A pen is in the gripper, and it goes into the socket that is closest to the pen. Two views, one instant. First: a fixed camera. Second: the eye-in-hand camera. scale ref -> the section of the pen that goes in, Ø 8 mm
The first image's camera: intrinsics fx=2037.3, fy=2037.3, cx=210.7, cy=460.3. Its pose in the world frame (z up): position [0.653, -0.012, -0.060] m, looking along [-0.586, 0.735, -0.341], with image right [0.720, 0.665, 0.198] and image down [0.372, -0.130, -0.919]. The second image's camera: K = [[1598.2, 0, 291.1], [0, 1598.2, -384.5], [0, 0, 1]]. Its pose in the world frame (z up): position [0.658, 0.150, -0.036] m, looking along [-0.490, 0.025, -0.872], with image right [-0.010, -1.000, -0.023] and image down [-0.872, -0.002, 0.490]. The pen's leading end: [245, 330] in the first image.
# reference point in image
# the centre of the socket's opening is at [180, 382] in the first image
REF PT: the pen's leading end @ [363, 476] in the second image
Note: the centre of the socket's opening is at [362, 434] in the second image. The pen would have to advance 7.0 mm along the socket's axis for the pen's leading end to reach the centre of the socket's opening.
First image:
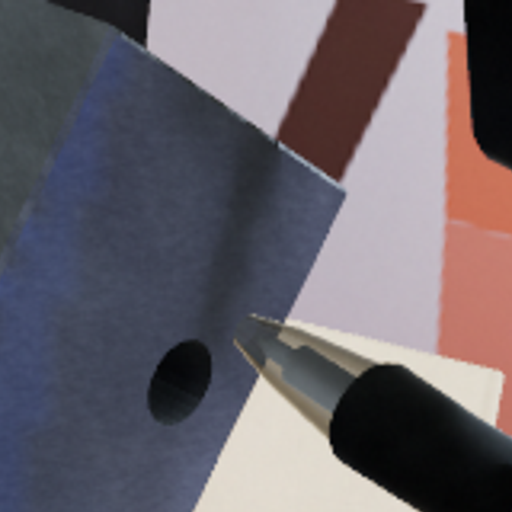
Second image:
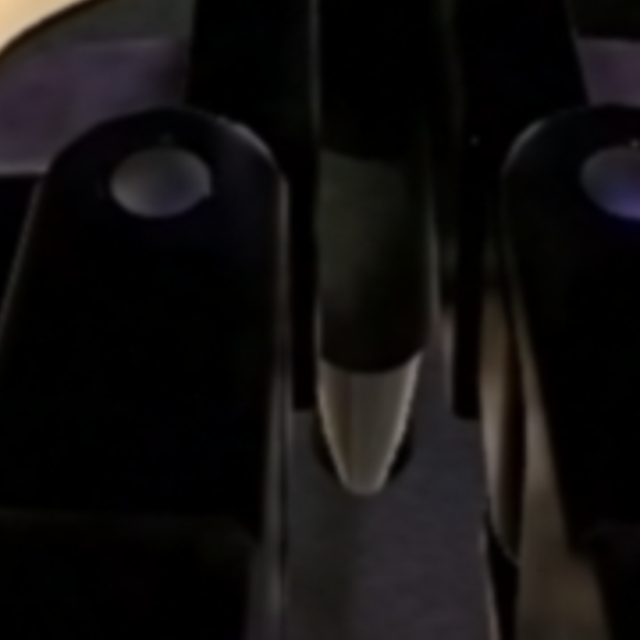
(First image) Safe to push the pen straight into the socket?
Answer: No. Tilt the pen's rear end 7.2° toward the top of the picture and 2.8° toward the viewer, pivoting on its leading end. Shift the pen 0.0079 m toward the bottom of the picture and 0.0030 m away from the viewer. Then push it straight in.
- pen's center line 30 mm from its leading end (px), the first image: [464, 474]
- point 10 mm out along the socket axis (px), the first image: [249, 416]
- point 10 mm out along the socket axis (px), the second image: [363, 364]
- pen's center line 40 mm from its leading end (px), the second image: [369, 90]
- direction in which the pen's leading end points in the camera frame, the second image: [0.01, 0.93, 0.37]
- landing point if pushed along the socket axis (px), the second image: [362, 525]
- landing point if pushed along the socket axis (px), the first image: [196, 307]
